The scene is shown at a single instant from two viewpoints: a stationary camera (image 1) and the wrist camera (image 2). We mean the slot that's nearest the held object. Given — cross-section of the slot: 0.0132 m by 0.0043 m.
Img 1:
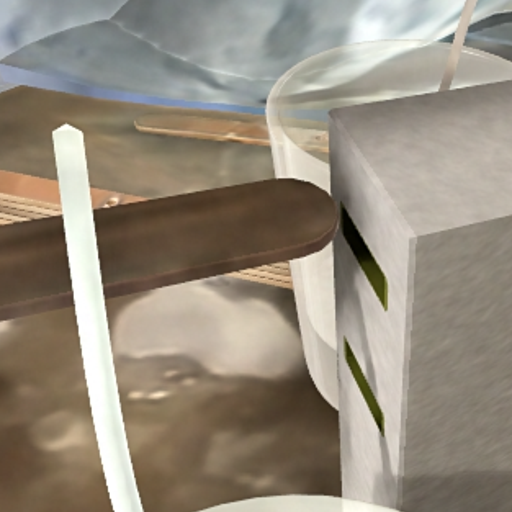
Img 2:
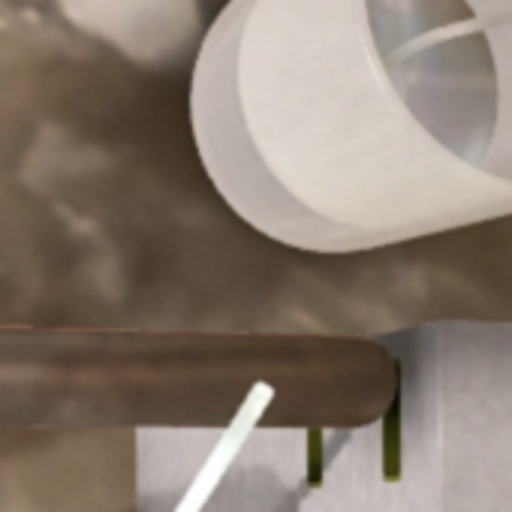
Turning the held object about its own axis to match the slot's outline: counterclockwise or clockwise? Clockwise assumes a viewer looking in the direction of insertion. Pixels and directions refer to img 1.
Counterclockwise
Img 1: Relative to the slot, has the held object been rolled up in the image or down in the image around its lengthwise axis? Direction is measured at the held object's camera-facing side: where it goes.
Down
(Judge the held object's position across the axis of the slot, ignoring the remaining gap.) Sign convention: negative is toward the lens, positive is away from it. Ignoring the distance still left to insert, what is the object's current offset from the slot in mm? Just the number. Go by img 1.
1.0
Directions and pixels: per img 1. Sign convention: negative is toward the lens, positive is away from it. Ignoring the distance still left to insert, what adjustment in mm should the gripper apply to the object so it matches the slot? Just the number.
-1.0
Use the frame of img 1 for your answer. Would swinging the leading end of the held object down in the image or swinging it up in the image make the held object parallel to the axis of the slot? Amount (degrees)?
Up, 1.0°
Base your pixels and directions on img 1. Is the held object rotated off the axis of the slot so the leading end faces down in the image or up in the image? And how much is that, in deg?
Down, 1.0°
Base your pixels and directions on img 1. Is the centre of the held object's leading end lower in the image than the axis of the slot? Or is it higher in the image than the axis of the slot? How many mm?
Higher, 5.5 mm
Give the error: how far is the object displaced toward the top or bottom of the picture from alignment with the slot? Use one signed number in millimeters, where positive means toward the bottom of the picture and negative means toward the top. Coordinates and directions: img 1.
-5.5 mm
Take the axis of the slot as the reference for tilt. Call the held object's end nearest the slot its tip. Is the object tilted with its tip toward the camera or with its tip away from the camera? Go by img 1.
It's tilted 1.7° with its tip away from the camera.
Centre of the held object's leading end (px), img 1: (336, 207)
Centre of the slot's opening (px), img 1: (362, 254)
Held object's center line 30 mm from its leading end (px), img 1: (30, 264)
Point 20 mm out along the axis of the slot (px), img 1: (172, 298)
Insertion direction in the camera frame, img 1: [0.91, -0.24, 0.35]
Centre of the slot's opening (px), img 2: (391, 420)
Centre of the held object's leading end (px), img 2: (394, 382)
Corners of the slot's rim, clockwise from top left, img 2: (382, 367), (399, 364), (400, 474), (383, 475)
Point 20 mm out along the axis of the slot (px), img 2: (237, 417)
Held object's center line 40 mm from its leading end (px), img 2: (76, 375)
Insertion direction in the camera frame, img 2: [0.94, 0.01, 0.33]
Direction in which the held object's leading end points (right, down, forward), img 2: [0.93, 0.00, 0.36]
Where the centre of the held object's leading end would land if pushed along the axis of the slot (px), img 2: (405, 382)
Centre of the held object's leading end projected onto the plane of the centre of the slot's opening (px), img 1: (348, 205)
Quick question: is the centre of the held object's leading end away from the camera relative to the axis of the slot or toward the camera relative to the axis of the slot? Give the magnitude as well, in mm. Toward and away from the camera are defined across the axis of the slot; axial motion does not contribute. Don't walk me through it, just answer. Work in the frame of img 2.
Toward, 3.2 mm
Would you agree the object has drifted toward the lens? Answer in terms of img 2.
Yes
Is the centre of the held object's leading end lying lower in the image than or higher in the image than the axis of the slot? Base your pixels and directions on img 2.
Higher
